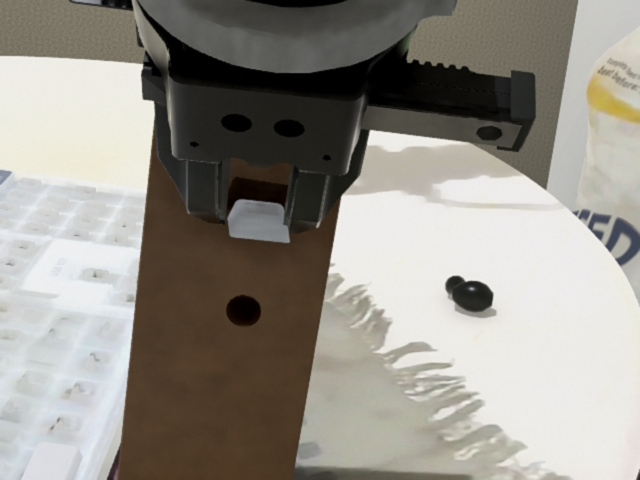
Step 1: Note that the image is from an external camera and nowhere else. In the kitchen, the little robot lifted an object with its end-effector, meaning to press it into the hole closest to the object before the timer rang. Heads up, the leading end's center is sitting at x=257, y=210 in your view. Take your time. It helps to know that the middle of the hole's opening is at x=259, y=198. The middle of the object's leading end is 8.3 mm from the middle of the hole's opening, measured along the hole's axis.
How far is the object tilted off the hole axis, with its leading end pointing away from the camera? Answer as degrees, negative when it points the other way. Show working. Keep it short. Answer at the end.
Leading end at x=257, y=210
10 mm back along its center line: x=260, y=222
If it were straight, that would be at x=254, y=223
The difference has a component of 2.1 px nearer to the camera
At about 3.45 px/mm, that's 2.1 / 3.45 = 0.6 mm
Its tail end leans asin(0.6 / 10) = 3° that way, so its leading end points further from the camera
=> 3
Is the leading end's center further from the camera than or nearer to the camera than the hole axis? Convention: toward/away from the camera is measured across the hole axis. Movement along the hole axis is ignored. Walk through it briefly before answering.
Leading end at x=257, y=210, hole at x=259, y=198
Gap along the axis ≈ 8.3 mm
Pushed straight in, it lands at x=259, y=200
Its miss has a component of 2.0 px further from the camera
Scale that way ≈ 3.3 px/mm
Offset = 2.0 / 3.3 = 0.6 mm
=> Further
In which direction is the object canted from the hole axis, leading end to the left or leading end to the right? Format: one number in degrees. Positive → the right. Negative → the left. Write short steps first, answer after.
Leading end at x=257, y=210
10 mm back along its center line: x=260, y=222
If it were straight, that would be at x=254, y=223
The difference has a component of 5.1 px to the right
At about 3.71 px/mm, that's 5.1 / 3.71 = 1.4 mm
Its tail end leans asin(1.4 / 10) = 8° that way, so its leading end points to the left
=> -8
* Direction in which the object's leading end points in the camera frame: [-0.12, -0.34, 0.93]
